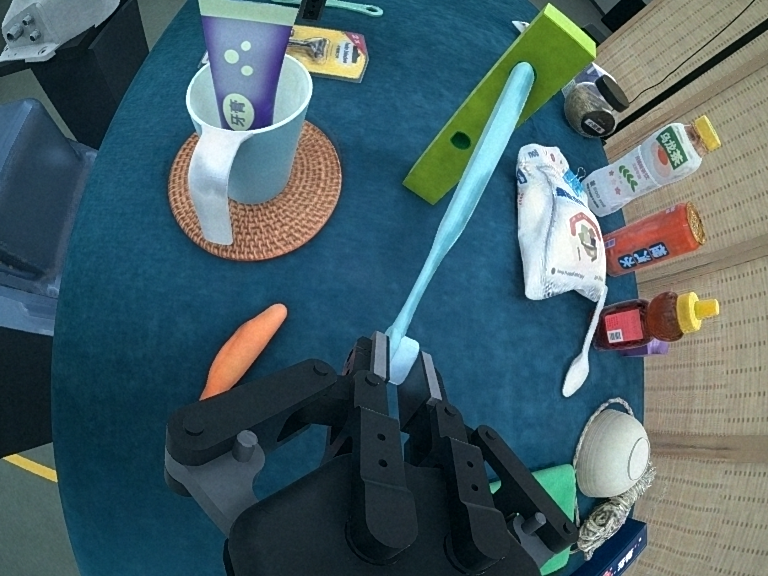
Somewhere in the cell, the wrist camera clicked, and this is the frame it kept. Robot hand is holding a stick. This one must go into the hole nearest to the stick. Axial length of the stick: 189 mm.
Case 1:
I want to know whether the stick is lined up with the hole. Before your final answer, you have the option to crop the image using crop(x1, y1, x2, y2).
crop(480, 10, 590, 120)
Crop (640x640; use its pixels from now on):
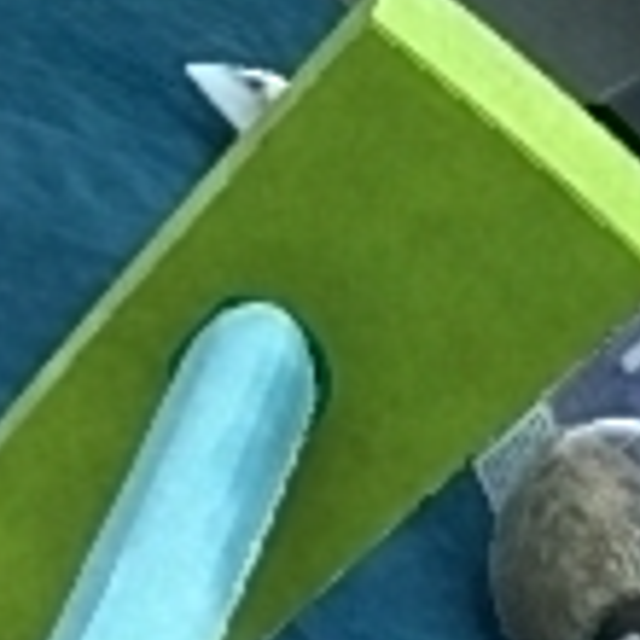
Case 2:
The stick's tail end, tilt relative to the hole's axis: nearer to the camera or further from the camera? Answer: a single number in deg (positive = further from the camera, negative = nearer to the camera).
+23
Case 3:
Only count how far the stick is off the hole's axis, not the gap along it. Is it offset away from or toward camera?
Toward
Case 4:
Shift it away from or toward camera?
Away
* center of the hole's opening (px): (248, 371)
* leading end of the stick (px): (268, 327)
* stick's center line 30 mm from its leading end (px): (176, 533)
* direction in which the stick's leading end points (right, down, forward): [0.45, -0.89, -0.05]
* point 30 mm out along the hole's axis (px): (192, 496)
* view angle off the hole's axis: 26°
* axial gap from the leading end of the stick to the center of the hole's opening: 3.4 mm
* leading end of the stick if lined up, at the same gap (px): (242, 383)
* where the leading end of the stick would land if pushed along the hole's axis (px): (273, 315)
